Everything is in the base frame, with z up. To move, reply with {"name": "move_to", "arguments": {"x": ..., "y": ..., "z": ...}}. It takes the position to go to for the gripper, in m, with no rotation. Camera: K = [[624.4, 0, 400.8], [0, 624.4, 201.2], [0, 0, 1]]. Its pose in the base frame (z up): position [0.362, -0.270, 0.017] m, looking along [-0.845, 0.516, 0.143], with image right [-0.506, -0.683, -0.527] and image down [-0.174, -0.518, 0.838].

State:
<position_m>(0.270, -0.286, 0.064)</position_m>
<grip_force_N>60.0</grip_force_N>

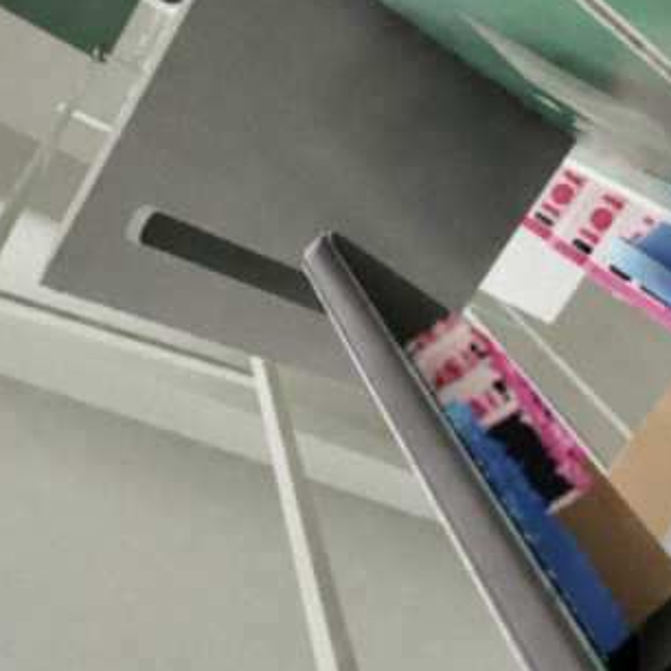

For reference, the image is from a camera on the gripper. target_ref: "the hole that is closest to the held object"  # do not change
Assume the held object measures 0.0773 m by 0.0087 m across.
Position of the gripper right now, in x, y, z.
(0.270, -0.286, 0.064)
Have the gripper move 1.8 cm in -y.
{"name": "move_to", "arguments": {"x": 0.270, "y": -0.304, "z": 0.064}}
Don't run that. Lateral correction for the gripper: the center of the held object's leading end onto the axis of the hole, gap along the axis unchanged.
{"name": "move_to", "arguments": {"x": 0.287, "y": -0.276, "z": 0.084}}
